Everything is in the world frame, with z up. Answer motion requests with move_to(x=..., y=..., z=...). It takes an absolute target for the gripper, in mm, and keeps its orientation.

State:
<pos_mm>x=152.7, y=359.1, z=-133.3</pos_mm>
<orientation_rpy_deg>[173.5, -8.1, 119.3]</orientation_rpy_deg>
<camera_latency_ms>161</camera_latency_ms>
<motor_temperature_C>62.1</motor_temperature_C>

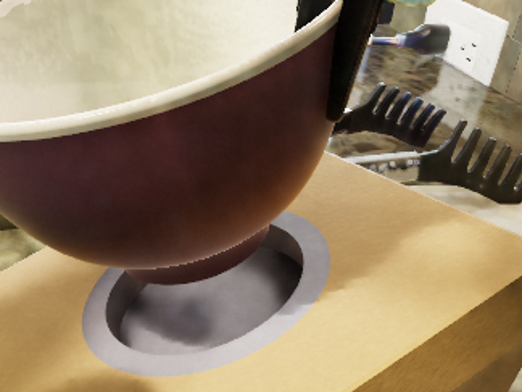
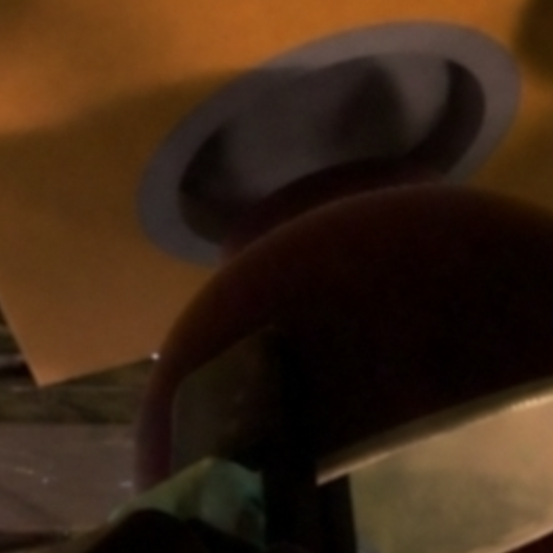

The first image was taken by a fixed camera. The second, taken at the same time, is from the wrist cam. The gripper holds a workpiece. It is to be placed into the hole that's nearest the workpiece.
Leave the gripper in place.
move_to(x=152.7, y=359.1, z=-133.3)
